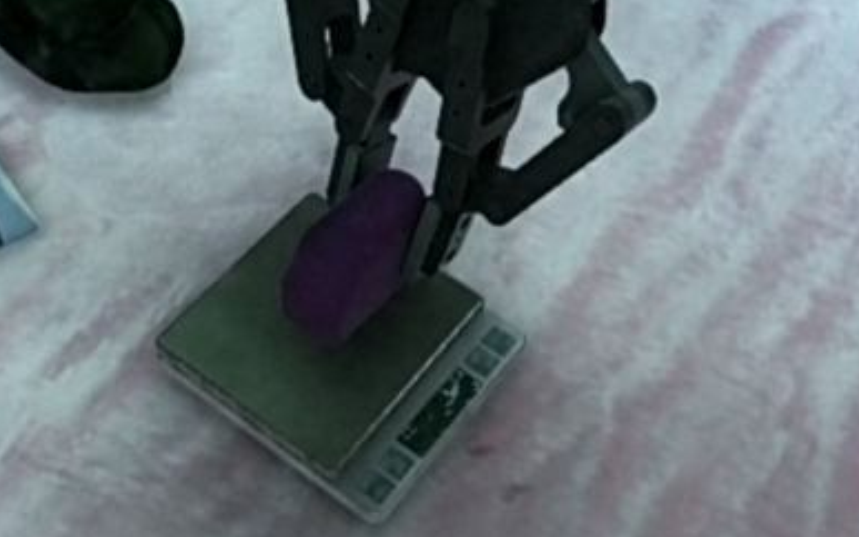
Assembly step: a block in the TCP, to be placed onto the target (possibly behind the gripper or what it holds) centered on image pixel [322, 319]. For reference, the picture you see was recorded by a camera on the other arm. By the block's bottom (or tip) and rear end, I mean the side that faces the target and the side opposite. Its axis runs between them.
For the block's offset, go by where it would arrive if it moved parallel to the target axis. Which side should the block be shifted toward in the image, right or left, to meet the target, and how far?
Left, 16.1 mm
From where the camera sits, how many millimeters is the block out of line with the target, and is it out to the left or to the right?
16.1 mm, to the right
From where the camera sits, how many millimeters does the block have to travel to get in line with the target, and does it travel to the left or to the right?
16.1 mm, to the left
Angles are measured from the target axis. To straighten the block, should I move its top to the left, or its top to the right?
Top to the left
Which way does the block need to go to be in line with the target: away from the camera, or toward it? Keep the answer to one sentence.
It needs to go toward the camera.
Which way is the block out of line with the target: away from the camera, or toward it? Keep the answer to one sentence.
It is out of line away from the camera.
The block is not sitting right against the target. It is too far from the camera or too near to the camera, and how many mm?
Too far from the camera, by 5.6 mm.
